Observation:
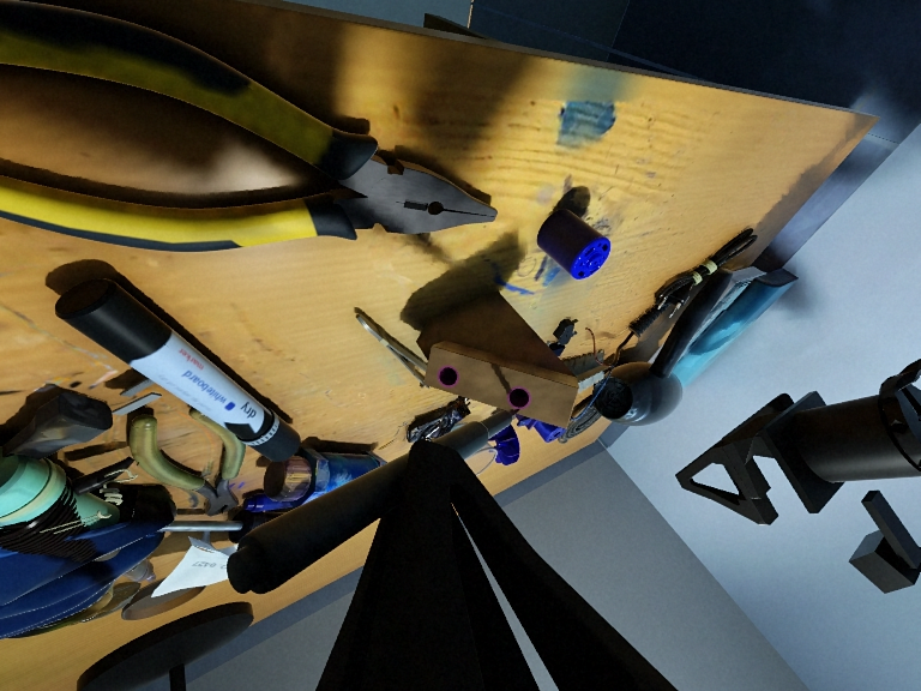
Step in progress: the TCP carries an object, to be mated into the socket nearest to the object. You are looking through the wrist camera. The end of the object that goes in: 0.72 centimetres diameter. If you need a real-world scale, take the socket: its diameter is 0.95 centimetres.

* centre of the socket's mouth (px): (519, 398)
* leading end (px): (518, 410)
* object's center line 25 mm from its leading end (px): (498, 421)
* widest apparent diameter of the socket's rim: 20 px
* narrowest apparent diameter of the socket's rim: 19 px
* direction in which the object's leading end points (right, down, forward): [0.47, -0.03, 0.88]
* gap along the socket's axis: 2 mm
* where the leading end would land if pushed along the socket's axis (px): (518, 409)
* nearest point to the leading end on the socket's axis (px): (518, 399)
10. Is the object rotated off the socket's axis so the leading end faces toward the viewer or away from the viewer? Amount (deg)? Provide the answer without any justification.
0.7° away
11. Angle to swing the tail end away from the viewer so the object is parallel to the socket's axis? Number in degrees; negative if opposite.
0.7
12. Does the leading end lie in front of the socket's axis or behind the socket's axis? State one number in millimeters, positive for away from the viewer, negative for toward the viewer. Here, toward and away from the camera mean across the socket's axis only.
5
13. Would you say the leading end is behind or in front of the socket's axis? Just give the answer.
behind
